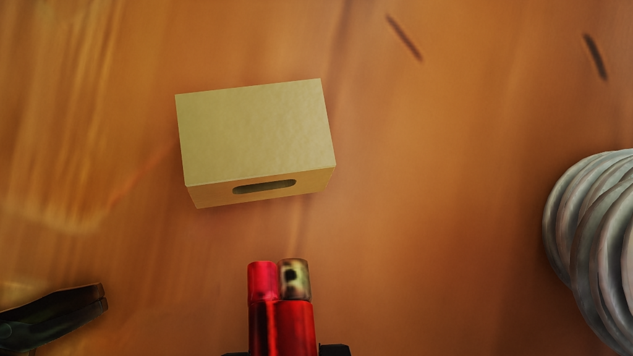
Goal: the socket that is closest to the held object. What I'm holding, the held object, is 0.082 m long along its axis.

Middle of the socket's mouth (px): (264, 186)
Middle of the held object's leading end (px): (277, 264)
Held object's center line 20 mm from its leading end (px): (280, 317)
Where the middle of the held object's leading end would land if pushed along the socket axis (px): (266, 186)
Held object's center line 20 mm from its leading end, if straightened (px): (286, 323)
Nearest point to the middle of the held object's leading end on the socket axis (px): (275, 264)
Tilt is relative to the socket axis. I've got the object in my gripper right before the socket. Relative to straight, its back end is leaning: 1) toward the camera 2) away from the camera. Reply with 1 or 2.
1
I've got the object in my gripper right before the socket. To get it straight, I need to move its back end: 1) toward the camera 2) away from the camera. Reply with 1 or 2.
2
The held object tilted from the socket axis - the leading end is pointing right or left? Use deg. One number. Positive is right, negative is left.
5
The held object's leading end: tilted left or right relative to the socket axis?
Right
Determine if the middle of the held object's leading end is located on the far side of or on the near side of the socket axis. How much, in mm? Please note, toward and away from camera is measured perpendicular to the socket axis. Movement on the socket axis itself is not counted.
0 mm
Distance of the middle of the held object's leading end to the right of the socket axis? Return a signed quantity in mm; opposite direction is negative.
1
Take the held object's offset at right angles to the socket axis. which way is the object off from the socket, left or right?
right
